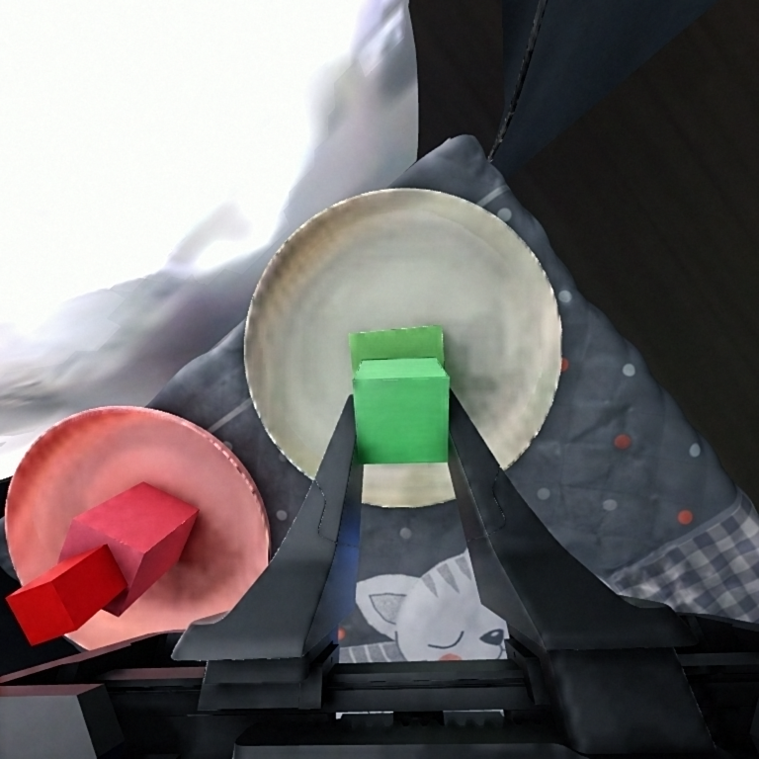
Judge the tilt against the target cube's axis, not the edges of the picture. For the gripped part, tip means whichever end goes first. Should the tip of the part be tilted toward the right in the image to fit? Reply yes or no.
yes

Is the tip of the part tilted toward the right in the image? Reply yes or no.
no

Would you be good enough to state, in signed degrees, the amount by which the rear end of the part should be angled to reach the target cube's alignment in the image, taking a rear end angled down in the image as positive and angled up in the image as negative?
-10°

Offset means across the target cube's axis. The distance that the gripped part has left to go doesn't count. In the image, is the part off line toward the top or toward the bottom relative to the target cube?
Toward the bottom

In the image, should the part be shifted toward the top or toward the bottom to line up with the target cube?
Toward the top

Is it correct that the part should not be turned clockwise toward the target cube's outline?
Yes

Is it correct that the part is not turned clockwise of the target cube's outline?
No

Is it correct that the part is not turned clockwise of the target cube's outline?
No

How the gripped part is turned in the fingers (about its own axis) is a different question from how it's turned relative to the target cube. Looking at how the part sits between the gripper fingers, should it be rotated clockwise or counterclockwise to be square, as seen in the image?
Counterclockwise
